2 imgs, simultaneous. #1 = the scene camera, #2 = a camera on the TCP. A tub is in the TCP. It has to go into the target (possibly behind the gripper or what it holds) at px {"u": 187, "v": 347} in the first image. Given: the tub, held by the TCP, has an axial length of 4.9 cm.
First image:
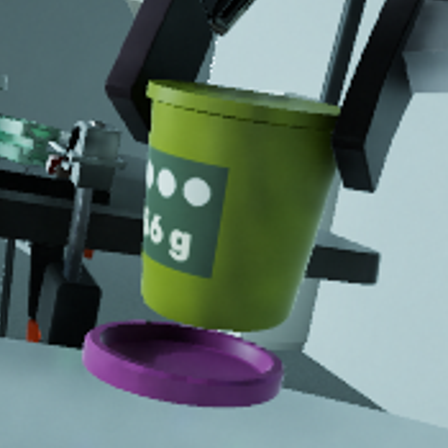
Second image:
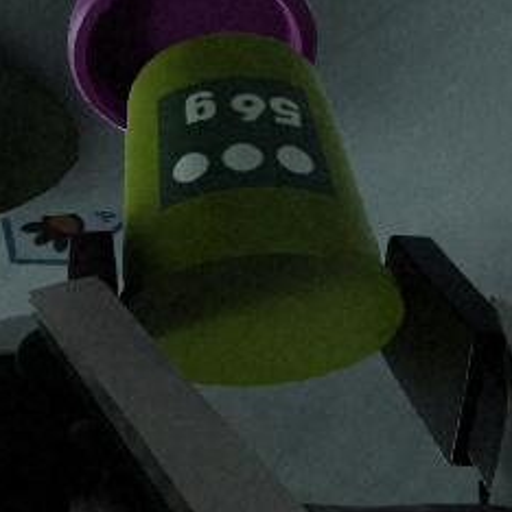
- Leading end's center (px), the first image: (216, 304)
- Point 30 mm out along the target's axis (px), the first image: (208, 227)
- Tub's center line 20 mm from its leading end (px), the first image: (228, 224)
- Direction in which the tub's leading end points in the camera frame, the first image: [-0.15, 0.93, 0.34]
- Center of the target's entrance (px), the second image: (193, 59)
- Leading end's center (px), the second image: (224, 96)
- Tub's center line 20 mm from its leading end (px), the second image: (232, 181)
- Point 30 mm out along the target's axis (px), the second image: (201, 166)
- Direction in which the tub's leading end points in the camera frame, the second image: [-0.02, -0.81, 0.59]
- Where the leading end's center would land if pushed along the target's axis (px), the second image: (219, 55)
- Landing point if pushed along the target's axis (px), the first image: (208, 352)
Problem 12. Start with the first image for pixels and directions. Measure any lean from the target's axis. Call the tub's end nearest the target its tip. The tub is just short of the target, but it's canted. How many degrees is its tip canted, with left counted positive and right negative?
-2°
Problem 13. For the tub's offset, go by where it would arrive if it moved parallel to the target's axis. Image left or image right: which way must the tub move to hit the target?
Image left
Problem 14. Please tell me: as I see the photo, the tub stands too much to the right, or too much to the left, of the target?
Too much to the right
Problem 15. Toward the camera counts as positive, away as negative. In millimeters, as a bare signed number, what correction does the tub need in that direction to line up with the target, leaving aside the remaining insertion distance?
-1.2
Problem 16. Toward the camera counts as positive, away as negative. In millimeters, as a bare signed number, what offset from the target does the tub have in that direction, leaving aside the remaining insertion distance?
1.2
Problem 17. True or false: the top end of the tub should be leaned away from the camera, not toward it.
True
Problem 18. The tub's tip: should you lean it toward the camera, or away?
toward
